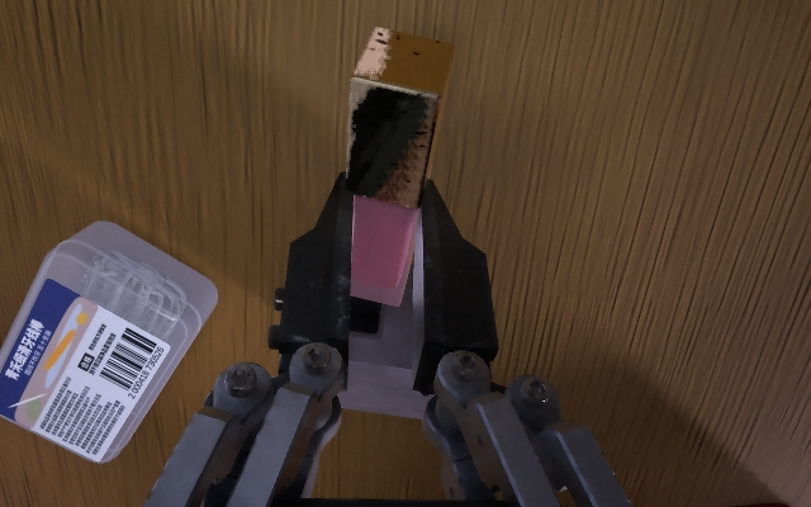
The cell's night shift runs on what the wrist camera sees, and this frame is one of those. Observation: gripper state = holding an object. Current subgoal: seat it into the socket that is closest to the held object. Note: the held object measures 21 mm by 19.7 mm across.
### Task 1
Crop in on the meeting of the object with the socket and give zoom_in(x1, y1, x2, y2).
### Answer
zoom_in(220, 90, 520, 390)
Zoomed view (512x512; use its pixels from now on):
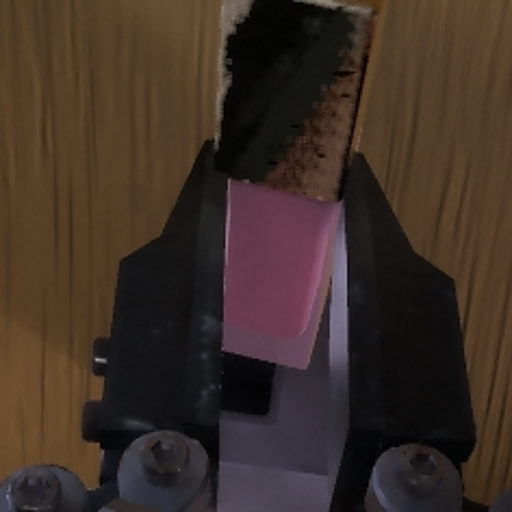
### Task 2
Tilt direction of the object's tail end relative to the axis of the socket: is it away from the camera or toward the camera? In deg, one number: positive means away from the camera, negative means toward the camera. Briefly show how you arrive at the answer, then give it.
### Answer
If it were straight, the object would be seen about 35° from end-on
It's seen about 36° from end-on
Its tail end leans 36 - 35 = 1° away from the camera, so its leading end points toward the camera
Answer: 1
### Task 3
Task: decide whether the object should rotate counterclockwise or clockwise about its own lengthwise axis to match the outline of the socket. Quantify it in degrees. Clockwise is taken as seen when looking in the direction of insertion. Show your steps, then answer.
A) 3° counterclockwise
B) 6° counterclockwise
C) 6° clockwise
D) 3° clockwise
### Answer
Across its leading end, its midline runs from (218, 304) to (318, 328)
Matched to the socket, that would run from (217, 308) to (319, 323)
So it's rolled about 6° clockwise
Answer: B
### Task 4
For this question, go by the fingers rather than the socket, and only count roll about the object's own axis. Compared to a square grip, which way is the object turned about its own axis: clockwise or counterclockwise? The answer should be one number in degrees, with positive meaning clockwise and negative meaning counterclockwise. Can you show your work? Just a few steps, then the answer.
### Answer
Across its leading end, its midline runs from (218, 304) to (318, 328)
Square in the fingers, that would run from (216, 313) to (319, 319)
So it's rolled about 13° clockwise
Answer: 13
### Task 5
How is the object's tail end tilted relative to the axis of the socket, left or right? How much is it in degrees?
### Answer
0°
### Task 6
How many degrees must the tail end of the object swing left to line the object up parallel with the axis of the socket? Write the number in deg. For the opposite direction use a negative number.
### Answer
0
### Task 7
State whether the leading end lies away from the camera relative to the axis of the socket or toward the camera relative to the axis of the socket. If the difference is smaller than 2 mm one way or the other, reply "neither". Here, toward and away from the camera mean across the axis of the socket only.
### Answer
neither
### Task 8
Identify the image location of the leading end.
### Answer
(268, 316)
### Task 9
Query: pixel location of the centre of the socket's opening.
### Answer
(217, 354)
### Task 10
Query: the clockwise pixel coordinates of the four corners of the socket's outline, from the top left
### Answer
(170, 296), (283, 312), (268, 416), (146, 399)
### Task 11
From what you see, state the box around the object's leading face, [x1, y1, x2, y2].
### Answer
[203, 263, 329, 373]
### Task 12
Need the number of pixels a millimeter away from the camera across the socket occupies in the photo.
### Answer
4.2
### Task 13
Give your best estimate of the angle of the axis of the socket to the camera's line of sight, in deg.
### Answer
32
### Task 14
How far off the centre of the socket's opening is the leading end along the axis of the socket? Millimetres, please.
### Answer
15.7 mm
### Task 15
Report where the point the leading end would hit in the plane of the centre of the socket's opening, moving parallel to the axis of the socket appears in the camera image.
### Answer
(262, 359)
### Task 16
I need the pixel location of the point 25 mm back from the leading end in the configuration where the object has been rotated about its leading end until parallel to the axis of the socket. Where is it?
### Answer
(278, 234)
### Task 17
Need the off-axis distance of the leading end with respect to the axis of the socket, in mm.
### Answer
9.3
